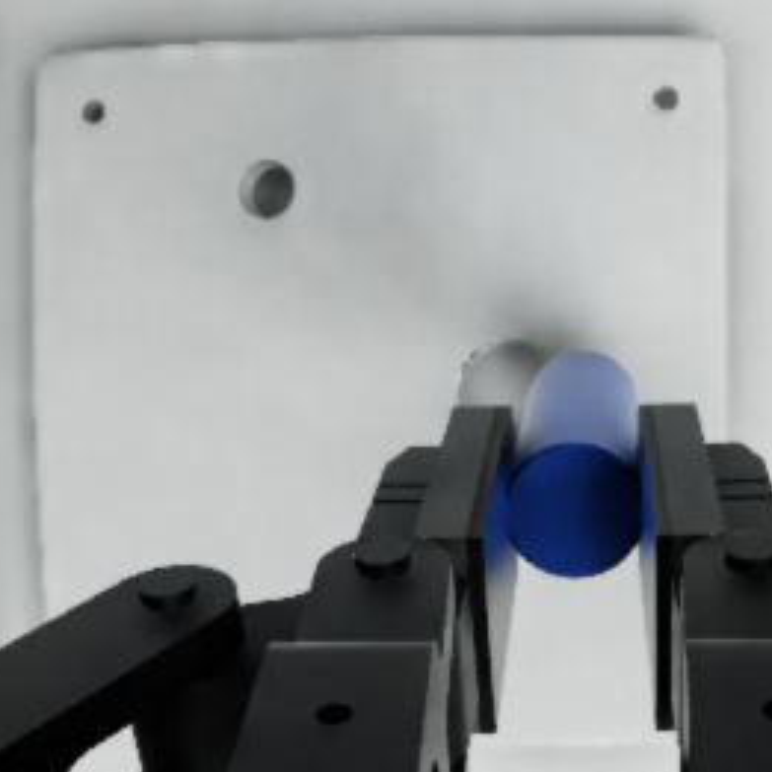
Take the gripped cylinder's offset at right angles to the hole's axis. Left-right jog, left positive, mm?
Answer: 11.0 mm

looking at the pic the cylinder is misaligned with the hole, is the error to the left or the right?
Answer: to the right

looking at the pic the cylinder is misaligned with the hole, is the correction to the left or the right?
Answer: to the left

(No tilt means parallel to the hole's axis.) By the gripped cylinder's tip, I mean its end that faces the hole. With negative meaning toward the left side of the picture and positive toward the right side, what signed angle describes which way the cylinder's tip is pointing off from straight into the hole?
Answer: +2°

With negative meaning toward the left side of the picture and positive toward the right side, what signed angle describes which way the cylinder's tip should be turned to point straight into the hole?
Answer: -2°

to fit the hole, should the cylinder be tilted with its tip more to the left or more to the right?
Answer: left

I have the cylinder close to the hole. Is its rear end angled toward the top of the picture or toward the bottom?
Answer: Bottom
